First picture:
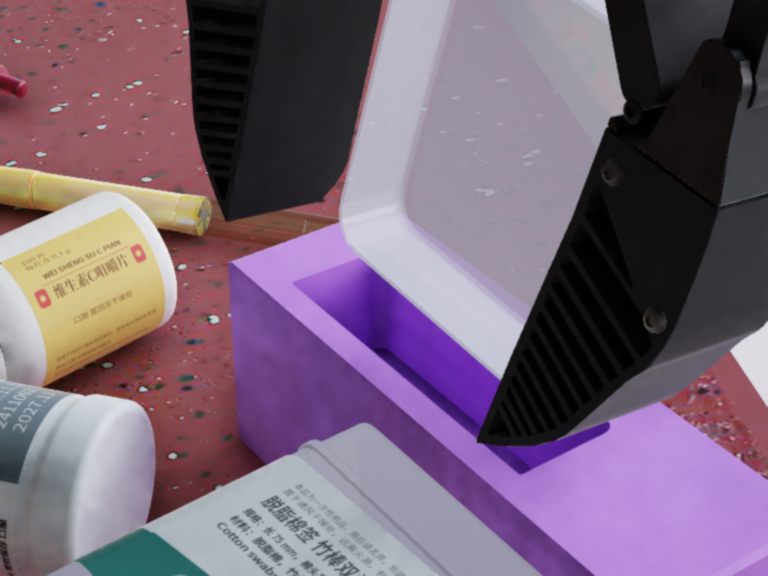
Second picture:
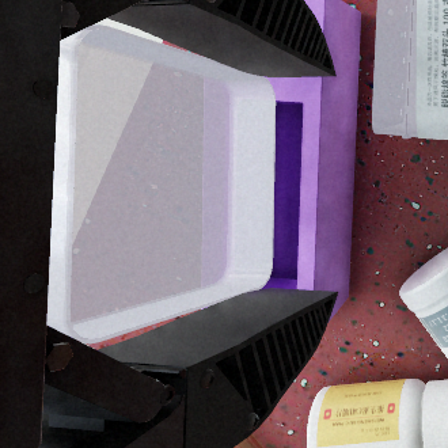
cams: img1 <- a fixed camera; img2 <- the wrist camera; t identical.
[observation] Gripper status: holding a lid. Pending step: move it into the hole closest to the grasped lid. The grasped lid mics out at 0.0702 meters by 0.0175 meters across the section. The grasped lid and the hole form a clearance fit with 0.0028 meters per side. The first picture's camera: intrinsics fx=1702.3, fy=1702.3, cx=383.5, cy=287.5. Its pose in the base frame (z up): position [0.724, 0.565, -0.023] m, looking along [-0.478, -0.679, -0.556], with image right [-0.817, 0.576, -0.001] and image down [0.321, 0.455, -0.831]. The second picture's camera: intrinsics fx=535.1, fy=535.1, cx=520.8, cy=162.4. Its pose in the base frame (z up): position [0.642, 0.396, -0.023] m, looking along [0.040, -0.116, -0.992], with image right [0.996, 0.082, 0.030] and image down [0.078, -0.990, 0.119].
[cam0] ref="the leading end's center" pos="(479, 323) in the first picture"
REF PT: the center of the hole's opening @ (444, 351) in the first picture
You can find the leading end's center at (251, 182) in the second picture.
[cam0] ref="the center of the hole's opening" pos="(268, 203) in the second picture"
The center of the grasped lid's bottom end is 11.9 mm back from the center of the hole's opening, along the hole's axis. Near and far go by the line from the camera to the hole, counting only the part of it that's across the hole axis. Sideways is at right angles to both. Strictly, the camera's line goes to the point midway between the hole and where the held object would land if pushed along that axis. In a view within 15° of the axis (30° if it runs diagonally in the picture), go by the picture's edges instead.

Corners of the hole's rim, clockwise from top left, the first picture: (291, 282), (381, 248), (617, 428), (519, 474)
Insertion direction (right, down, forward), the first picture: [0.00, 0.83, 0.56]

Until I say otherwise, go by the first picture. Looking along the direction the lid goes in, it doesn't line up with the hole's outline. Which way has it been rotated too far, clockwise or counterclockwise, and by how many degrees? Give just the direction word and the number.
counterclockwise 5
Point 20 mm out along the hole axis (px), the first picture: (446, 265)
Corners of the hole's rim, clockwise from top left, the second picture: (238, 97), (303, 102), (296, 304), (233, 300)
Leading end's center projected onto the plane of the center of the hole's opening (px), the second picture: (266, 177)
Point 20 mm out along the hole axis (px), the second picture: (241, 215)
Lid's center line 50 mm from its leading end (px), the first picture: (551, 95)

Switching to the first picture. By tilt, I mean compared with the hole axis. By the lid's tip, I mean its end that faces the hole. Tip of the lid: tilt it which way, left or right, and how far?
13° to the right

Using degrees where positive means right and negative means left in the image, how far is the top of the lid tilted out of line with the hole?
13°

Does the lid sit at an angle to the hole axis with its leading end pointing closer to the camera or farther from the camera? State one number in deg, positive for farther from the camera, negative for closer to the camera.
0

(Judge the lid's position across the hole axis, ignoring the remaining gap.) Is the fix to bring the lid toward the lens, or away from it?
Away from the lens, 7.2 mm.

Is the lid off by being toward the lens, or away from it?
Toward the lens, 7.2 mm.
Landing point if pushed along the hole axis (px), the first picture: (477, 374)
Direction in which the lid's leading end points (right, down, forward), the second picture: [0.13, 0.04, 0.99]
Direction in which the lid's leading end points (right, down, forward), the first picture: [-0.22, 0.80, 0.56]
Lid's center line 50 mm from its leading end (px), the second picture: (126, 182)
